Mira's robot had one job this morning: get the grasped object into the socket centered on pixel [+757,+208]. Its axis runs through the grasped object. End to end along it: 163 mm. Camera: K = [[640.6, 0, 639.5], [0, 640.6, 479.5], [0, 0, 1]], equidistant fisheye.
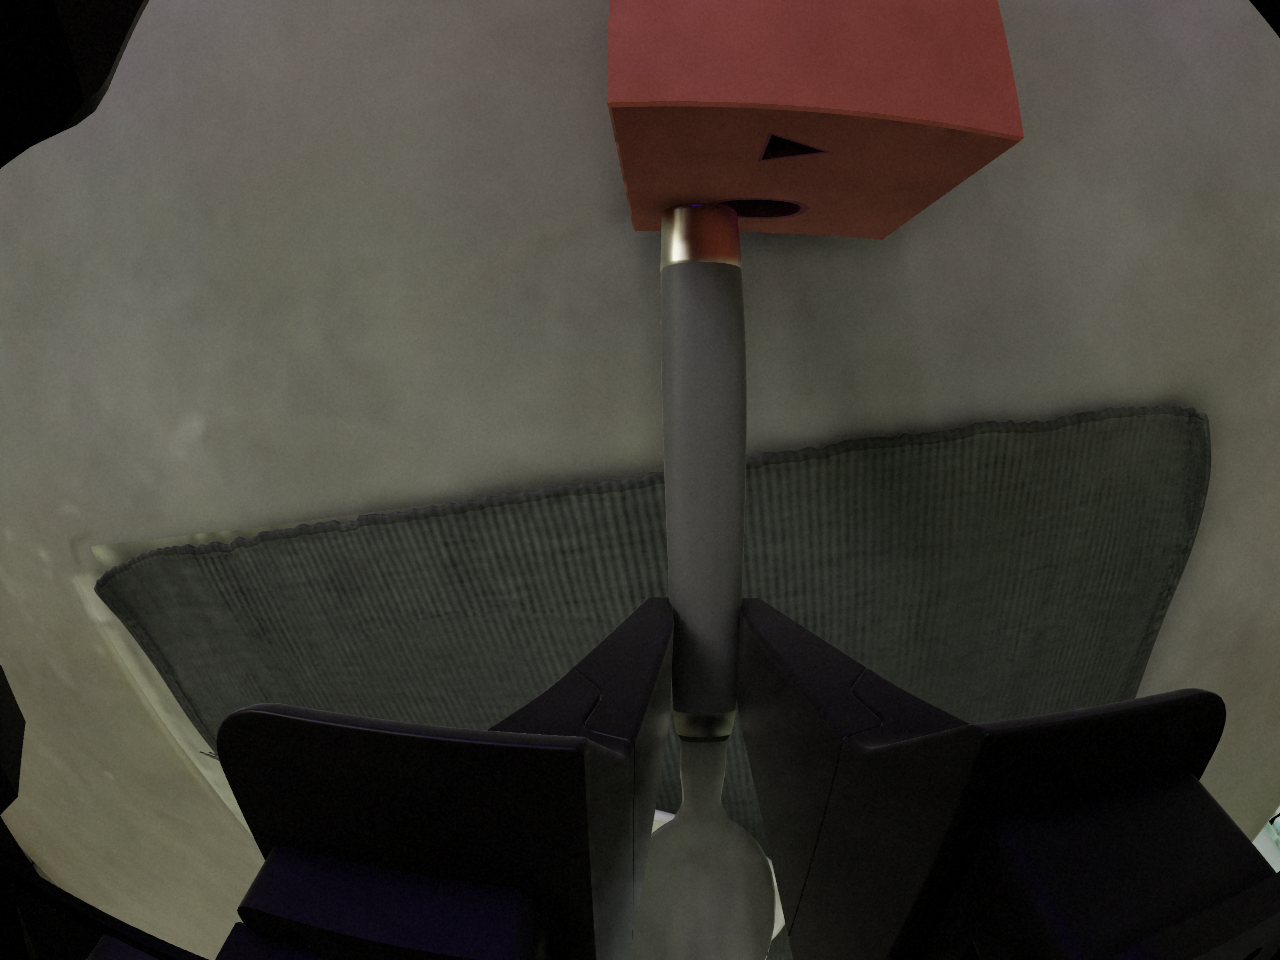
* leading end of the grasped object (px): (699, 212)
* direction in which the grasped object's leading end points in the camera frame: [0.00, -1.00, 0.06]
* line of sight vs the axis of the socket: 72.9°
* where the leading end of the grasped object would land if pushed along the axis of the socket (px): (699, 208)
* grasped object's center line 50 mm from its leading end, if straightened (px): (700, 475)

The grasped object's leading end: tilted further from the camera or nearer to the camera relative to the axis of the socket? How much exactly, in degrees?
further, 10.4°

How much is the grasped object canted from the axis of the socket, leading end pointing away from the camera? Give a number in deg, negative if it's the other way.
10.4
